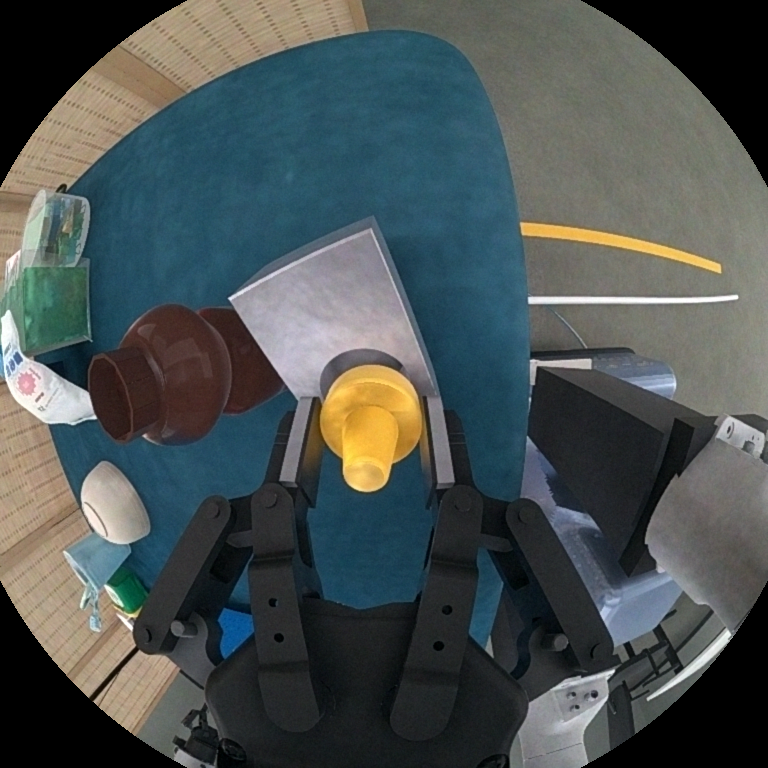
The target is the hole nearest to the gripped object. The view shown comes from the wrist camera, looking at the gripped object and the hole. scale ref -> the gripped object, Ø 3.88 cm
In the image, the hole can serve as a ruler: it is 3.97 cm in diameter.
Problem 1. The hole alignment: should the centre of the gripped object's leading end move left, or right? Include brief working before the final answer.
Leading end at (372, 407), hole at (364, 387)
Gap along the axis ≈ 8.0 mm
Pushed straight in, it lands at (372, 394)
Its miss has a component of 8.2 px right
Scale that way ≈ 2.28 px/mm
Offset = 8.2 / 2.28 = 3.6 mm
=> Left
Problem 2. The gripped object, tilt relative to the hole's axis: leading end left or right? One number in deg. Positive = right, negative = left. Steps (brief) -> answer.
Leading end at (372, 407)
30 mm back along its center line: (368, 448)
If it were straight, that would be at (371, 464)
The difference has a component of 3.8 px left
At about 2.93 px/mm, that's 3.8 / 2.93 = 1.3 mm
Its tail end leans asin(1.3 / 30) = 2° that way, so its leading end points right
=> 2
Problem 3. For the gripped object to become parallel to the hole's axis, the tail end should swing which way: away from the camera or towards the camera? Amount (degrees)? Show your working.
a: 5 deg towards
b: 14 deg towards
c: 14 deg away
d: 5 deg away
If it were straight, the gripped object would be seen about 42° from end-on
It's seen about 28° from end-on
Its tail end leans 42 - 28 = 14° towards the camera, so its leading end points away from the camera
=> c
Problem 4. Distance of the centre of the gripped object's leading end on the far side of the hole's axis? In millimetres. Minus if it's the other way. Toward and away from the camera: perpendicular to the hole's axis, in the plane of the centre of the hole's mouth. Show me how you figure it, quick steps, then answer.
Leading end at (372, 407), hole at (364, 387)
Gap along the axis ≈ 8.0 mm
Pushed straight in, it lands at (372, 394)
Its miss has a component of 6.9 px away from the camera
Scale that way ≈ 1.76 px/mm
Offset = 6.9 / 1.76 = 3.9 mm
=> 3.9
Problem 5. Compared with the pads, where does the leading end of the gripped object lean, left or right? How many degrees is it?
0 deg
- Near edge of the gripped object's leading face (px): (375, 363)
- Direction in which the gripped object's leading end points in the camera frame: [0.01, -0.39, 0.92]
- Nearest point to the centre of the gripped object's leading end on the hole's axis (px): (364, 399)
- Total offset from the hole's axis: 5.3 mm
